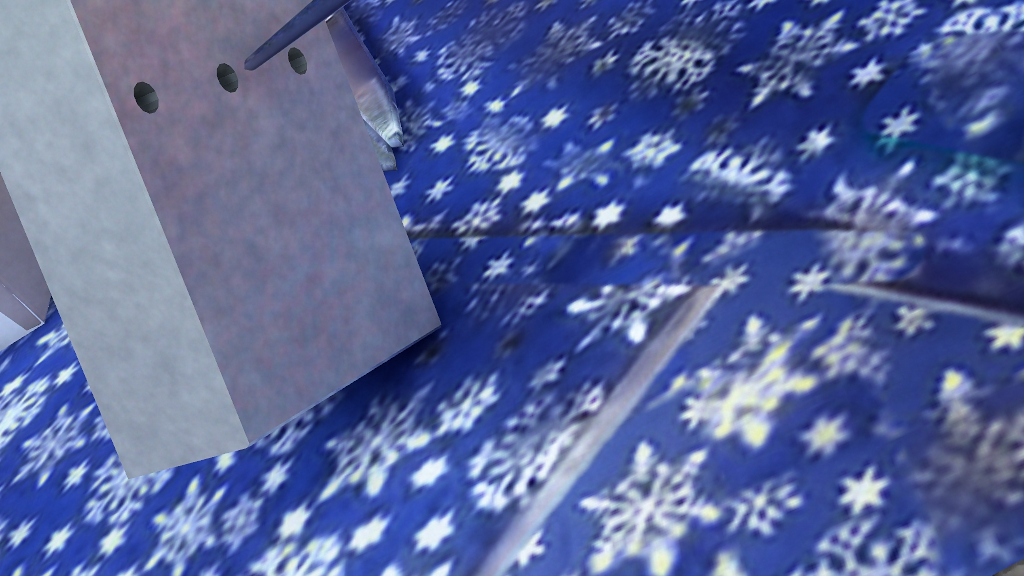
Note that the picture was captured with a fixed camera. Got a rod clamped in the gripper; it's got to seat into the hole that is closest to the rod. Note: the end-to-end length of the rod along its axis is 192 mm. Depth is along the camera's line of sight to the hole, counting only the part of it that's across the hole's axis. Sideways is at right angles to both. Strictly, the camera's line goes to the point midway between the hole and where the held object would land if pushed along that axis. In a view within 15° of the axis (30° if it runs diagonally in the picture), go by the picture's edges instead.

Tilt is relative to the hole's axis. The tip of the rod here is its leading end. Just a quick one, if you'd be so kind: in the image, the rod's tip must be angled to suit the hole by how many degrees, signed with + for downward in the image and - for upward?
-14°

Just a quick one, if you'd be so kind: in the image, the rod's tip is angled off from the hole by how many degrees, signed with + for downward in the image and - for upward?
+14°

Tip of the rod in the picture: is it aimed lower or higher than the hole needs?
lower

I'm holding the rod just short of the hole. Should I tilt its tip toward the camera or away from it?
Away from the camera.

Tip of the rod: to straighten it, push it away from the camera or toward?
Away

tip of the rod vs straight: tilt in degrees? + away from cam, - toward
-20°
